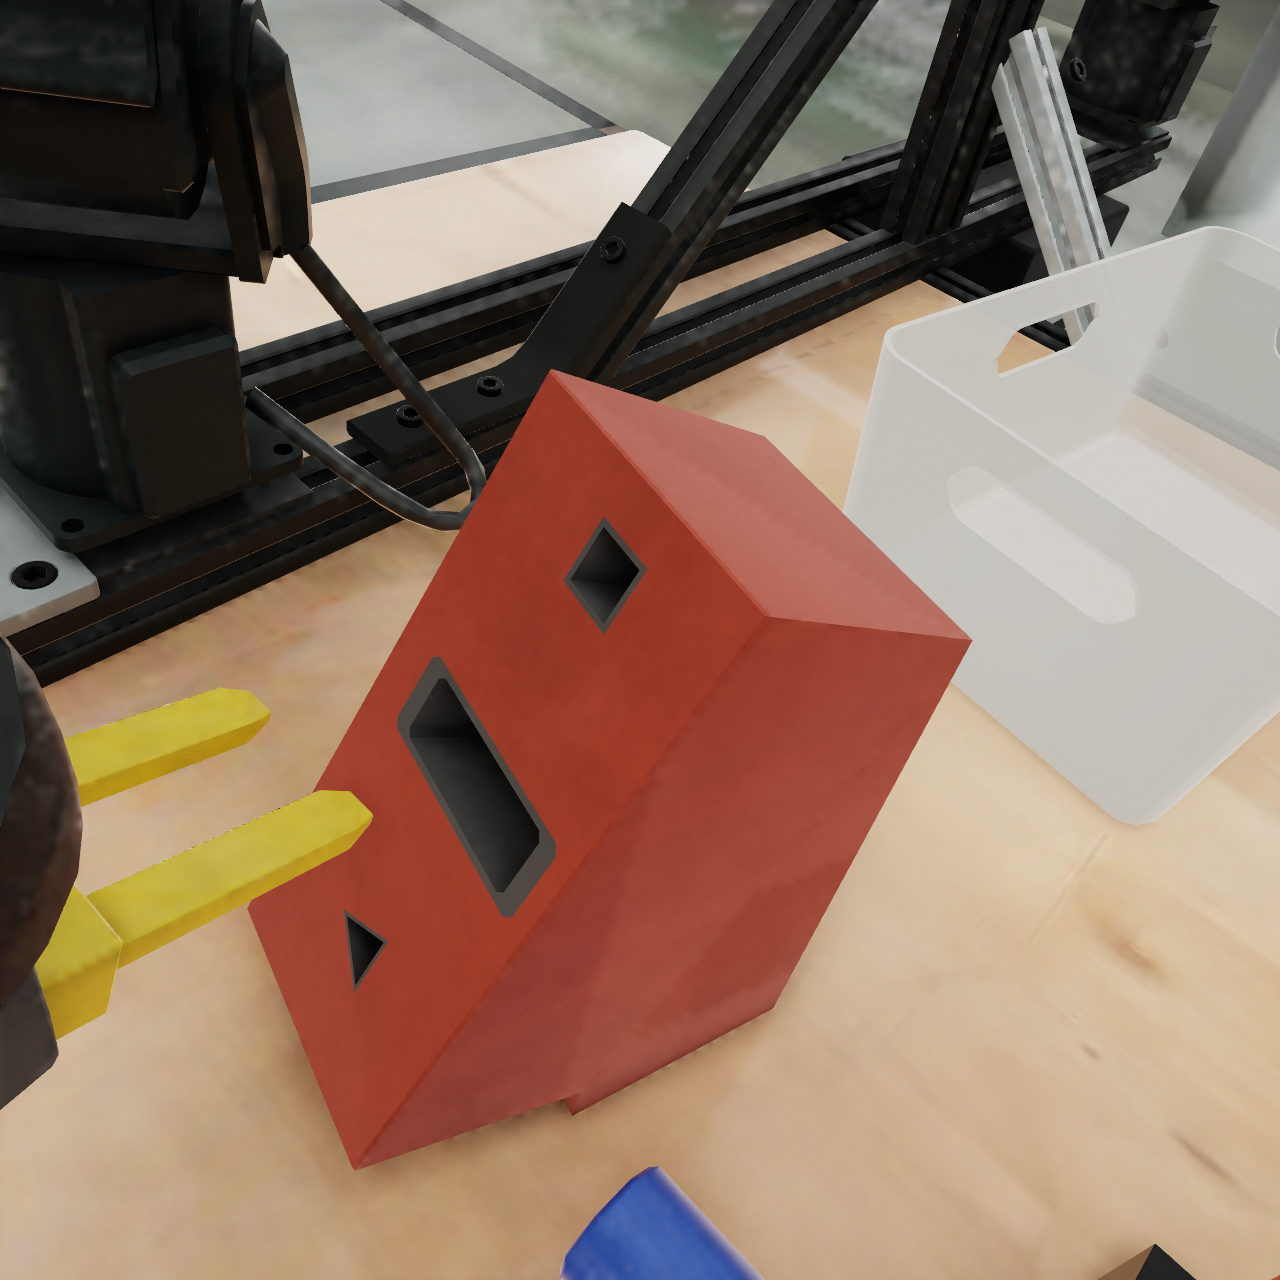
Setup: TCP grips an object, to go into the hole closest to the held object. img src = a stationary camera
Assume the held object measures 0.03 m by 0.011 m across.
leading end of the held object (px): [309, 754]
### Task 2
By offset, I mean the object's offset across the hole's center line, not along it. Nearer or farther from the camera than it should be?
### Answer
nearer
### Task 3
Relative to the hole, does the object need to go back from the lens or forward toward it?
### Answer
Back from the lens, 4.2 mm.
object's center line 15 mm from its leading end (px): [198, 800]
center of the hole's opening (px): [469, 781]
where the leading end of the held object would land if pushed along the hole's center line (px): [488, 750]
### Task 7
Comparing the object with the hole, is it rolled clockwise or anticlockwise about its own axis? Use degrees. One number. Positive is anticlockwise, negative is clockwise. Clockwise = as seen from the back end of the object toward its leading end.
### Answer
3
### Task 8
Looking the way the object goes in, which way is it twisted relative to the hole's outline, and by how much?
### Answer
Counterclockwise, 3°
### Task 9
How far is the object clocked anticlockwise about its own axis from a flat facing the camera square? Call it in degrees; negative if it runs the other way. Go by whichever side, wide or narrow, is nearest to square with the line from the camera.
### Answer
35
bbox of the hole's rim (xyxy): [406, 672, 543, 897]
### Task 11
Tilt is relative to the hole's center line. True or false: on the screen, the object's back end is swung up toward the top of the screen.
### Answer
False
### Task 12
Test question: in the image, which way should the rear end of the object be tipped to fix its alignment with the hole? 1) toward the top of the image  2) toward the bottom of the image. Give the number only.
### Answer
1
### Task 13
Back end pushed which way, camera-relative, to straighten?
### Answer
Away from the camera.
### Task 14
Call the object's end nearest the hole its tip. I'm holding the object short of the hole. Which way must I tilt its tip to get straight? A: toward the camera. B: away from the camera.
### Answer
A
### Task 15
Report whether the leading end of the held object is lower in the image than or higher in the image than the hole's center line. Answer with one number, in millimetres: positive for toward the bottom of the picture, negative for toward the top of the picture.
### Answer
-4.2
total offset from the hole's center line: 5.9 mm
